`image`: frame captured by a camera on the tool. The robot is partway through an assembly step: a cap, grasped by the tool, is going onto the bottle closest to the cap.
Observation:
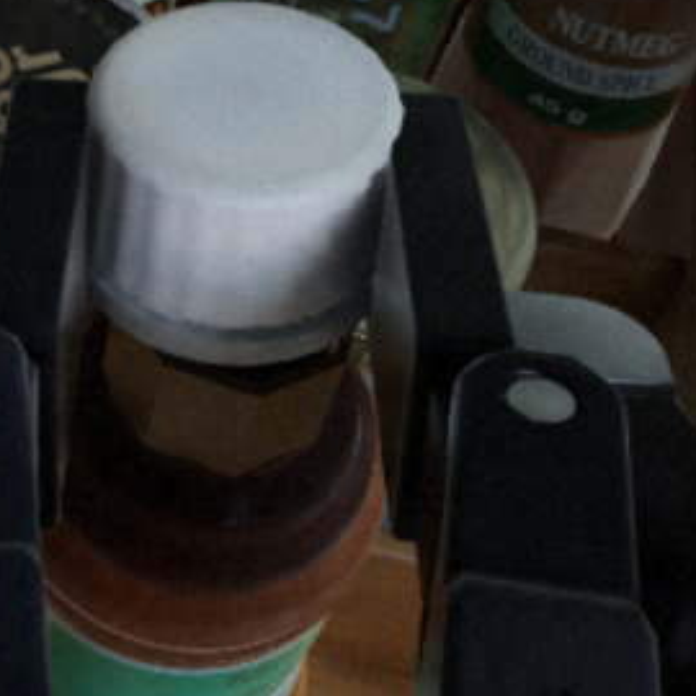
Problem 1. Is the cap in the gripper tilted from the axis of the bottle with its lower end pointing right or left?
Right
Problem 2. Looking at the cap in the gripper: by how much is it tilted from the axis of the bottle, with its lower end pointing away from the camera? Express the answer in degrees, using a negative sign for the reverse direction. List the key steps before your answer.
If it were straight, the cap would be seen about 35° from end-on
It's seen about 45° from end-on
Its top leans 45 - 35 = 10° farther from the camera, so its lower end points closer to the camera
Answer: -10
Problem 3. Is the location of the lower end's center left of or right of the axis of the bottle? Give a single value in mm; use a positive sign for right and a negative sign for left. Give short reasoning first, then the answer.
Lower end at (230, 245), bottle at (244, 282)
Gap along the axis ≈ 5.8 mm
Pushed straight on, it lands at (222, 278)
Its miss has a component of 22.3 px left
Scale that way ≈ 10.35 px/mm
Offset = 22.3 / 10.35 = 2.2 mm
Answer: -2.2
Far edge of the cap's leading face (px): (263, 142)
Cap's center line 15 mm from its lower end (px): (241, 127)
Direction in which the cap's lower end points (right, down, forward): [-0.01, 0.76, 0.65]
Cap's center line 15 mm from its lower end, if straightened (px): (256, 152)
